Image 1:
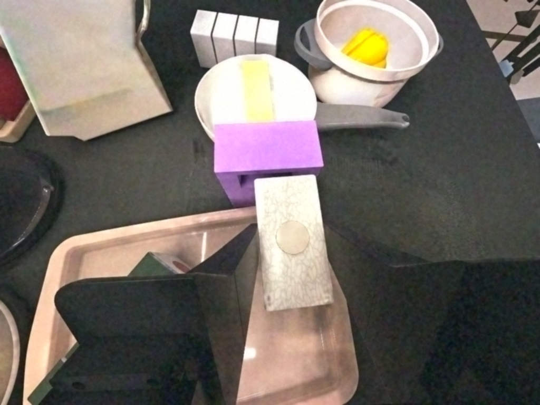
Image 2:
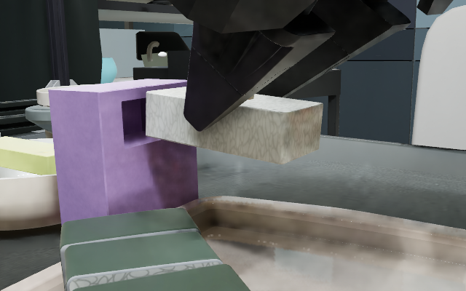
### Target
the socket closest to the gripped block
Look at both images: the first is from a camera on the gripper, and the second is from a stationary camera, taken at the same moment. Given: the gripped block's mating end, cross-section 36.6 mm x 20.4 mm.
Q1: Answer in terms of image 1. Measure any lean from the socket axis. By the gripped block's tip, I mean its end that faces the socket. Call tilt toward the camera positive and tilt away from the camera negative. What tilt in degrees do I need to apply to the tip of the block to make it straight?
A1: -5°
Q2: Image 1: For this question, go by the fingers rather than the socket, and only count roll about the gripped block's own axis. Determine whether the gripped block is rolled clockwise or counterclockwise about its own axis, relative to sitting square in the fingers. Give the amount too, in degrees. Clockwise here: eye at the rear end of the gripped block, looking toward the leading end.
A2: clockwise, 4 degrees
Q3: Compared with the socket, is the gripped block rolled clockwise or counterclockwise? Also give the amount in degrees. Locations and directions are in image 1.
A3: clockwise, 1 degree
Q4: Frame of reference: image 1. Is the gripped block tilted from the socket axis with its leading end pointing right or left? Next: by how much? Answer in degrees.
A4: left, 1 degree
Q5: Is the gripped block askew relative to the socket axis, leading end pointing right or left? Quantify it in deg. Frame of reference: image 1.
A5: left, 1 degree
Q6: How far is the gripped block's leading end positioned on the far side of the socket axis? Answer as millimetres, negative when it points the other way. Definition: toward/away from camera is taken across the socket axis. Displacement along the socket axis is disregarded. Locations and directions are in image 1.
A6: -2.8
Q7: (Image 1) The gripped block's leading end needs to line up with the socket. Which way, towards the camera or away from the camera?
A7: away
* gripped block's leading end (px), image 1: (282, 181)
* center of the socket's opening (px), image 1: (267, 180)
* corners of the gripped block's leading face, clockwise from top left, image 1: (253, 178), (315, 173), (306, 184), (254, 188)
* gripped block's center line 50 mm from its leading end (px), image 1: (292, 263)
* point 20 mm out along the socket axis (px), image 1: (270, 209)
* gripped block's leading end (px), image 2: (170, 109)
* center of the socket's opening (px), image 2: (152, 119)
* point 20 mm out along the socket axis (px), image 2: (185, 122)
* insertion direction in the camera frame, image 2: [-0.83, -0.09, 0.55]
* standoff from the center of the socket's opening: 3.1 mm
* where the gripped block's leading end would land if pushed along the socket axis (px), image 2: (165, 109)
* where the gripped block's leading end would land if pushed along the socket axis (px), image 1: (282, 177)
